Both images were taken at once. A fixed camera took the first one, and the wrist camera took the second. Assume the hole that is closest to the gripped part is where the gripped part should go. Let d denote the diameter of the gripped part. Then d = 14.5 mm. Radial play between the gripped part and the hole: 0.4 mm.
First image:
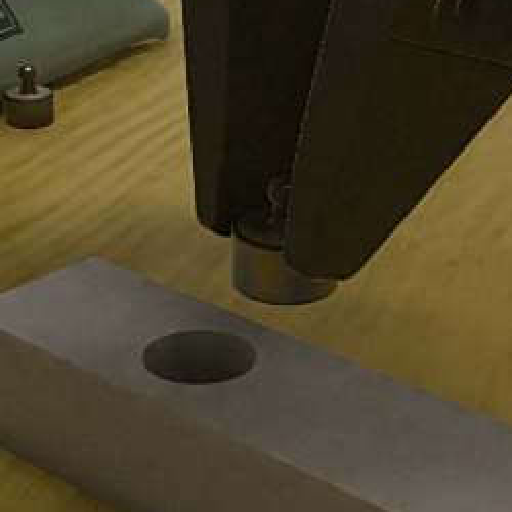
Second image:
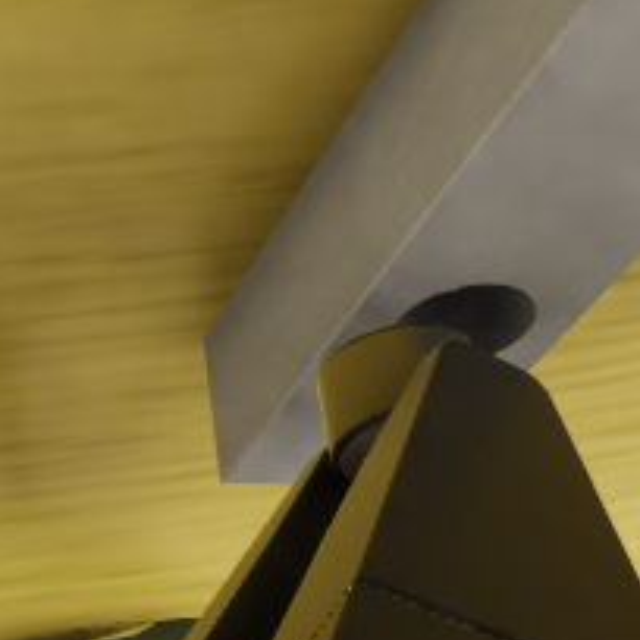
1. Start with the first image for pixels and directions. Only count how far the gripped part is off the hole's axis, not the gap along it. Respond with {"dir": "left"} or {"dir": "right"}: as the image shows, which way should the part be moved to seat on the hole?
{"dir": "left"}
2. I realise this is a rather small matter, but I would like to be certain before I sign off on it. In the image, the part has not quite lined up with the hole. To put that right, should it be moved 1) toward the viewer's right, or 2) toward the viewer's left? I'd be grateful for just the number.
2
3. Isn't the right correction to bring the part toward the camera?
Yes
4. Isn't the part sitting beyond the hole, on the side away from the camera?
Yes
